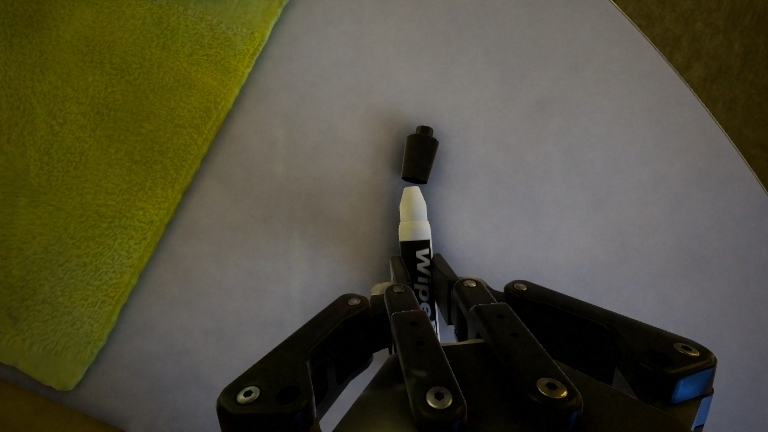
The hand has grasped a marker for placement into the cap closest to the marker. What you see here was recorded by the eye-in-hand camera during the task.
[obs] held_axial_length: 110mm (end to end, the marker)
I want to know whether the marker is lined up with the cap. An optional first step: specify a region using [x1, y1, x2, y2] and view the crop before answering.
[340, 140, 470, 270]
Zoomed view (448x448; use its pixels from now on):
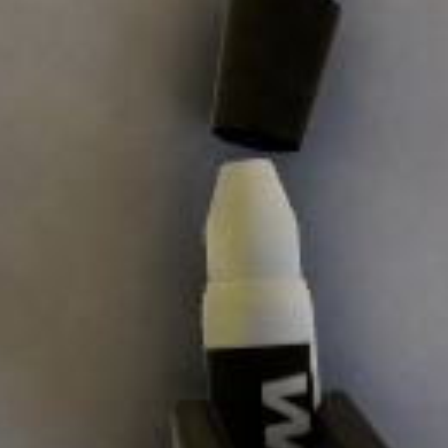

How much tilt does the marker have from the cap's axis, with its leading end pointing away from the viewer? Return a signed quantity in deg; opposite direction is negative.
-2

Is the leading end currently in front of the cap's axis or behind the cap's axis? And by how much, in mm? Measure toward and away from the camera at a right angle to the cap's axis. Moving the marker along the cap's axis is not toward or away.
Unclear from this view: probably between 7 mm in front and 4 mm behind. A closer look or another angle would help.
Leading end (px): [246, 164]
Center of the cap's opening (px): [256, 138]
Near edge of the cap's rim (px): [258, 127]
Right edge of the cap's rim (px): [300, 147]
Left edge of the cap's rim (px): [211, 129]
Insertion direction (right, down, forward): [0.21, -0.97, 0.09]
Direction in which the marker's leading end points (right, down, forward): [-0.06, -1.00, 0.07]
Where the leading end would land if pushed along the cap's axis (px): [253, 131]
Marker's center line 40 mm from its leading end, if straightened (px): [193, 413]
